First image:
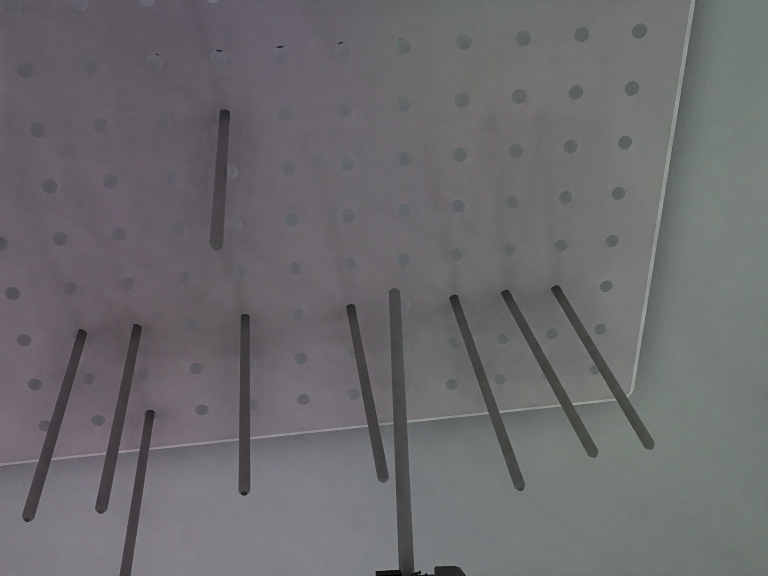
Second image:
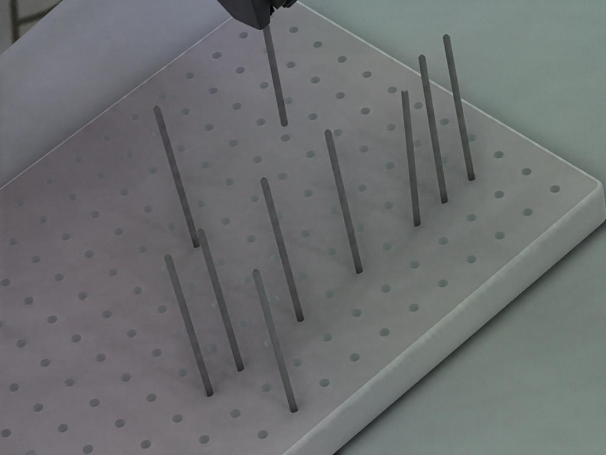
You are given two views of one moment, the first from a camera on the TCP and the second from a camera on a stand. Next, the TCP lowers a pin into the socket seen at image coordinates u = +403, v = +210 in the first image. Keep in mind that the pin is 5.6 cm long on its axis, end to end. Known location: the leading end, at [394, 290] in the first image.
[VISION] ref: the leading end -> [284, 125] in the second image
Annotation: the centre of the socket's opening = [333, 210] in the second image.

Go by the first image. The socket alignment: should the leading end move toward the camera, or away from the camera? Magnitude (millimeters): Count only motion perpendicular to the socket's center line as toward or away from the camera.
Away, 4.4 mm
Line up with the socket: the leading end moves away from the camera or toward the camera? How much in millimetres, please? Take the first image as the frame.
Away, 4.4 mm
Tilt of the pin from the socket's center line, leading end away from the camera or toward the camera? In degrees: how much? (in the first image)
Toward, 11°
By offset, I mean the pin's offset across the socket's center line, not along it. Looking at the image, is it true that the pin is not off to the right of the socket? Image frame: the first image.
Yes
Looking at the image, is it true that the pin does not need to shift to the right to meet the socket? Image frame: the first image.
No
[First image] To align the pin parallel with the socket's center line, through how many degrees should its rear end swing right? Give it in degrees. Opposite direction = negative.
10
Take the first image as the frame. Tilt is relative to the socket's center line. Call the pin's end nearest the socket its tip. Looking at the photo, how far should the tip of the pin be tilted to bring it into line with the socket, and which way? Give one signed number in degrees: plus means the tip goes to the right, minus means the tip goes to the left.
-10°
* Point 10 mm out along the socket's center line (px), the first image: [412, 235]
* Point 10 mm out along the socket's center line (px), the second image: [327, 182]
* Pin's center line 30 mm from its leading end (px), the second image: [271, 53]
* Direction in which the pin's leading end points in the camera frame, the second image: [0.10, 0.51, 0.86]
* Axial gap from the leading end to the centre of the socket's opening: 32.7 mm
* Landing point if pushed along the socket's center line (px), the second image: [307, 219]
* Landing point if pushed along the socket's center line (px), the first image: [368, 198]
